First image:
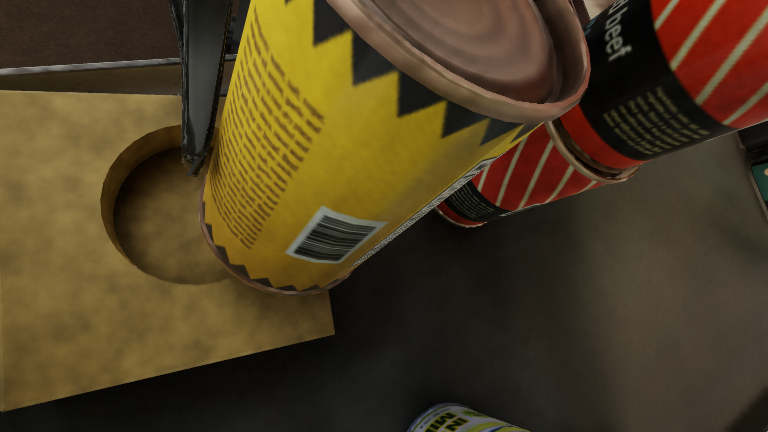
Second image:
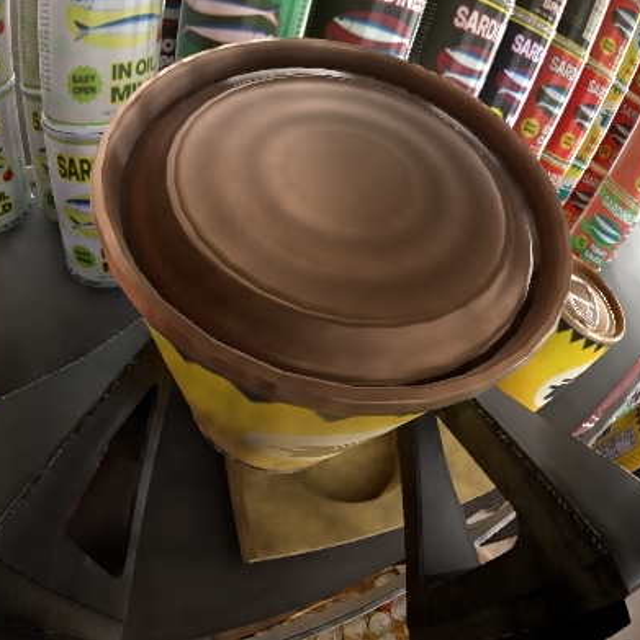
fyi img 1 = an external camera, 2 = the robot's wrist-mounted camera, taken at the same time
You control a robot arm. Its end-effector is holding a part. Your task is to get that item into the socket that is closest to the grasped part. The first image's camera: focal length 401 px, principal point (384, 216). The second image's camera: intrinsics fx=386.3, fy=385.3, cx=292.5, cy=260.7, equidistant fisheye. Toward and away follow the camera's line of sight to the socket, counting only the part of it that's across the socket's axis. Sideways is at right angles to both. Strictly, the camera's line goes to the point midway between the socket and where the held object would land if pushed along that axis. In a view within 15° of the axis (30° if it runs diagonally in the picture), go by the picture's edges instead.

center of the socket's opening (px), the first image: (199, 201)
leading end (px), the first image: (291, 213)
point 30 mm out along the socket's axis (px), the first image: (198, 173)
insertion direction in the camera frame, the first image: [-0.40, 0.21, 0.89]
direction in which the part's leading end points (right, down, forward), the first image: [-0.47, 0.42, 0.78]
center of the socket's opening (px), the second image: (348, 426)
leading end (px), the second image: (278, 383)
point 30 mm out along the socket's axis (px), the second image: (382, 384)
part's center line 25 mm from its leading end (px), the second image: (288, 354)
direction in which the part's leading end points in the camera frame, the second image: [-0.13, 0.56, 0.82]
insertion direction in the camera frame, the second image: [-0.21, 0.72, 0.66]
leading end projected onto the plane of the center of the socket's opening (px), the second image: (269, 408)
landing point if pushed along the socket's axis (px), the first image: (281, 224)
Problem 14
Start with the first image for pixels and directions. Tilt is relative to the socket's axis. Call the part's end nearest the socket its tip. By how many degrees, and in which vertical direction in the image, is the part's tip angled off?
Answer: 13° down
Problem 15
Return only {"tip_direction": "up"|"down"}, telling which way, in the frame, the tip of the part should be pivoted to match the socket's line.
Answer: {"tip_direction": "up"}
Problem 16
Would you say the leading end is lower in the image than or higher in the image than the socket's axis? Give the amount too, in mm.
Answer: 5.4 mm lower
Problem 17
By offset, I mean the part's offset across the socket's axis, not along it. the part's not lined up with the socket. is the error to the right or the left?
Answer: to the right
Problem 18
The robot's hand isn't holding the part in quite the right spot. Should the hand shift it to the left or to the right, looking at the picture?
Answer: It should shift it to the left.
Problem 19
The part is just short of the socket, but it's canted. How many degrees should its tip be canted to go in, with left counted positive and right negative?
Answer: -5°
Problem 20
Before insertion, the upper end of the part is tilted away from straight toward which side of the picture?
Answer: Right
